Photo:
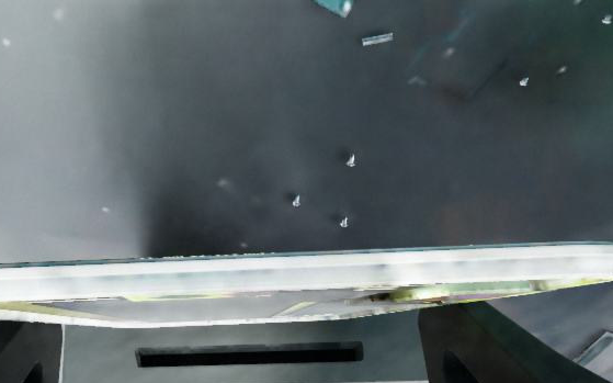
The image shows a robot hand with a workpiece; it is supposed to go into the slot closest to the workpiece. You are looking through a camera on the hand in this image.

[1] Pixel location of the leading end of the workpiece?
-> [234, 319]

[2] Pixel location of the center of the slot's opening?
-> [248, 354]

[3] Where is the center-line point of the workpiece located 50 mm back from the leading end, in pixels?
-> [238, 315]

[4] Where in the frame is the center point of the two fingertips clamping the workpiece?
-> [238, 302]

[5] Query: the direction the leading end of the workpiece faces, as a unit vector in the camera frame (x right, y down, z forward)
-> [0.01, 0.12, 0.99]

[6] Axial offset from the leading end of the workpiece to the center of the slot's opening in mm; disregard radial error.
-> Unclear from nearly end-on: about 0 to 14 mm. A look from the side would help.

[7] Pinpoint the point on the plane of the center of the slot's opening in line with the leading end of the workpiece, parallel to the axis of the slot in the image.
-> [234, 321]

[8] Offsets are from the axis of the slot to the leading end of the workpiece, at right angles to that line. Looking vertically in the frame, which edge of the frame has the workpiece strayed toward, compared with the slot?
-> The top edge

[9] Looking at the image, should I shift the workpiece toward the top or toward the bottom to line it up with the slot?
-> Shift it toward the bottom of the image.

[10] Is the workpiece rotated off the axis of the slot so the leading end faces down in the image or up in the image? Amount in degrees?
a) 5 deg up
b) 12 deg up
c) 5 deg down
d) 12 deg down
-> b

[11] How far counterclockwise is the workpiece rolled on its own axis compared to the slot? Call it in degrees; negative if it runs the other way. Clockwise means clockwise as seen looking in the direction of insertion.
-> 1

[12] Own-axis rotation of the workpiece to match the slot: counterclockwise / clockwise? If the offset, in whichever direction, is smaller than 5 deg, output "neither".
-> neither

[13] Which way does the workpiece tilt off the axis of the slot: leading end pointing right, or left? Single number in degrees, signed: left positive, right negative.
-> 1
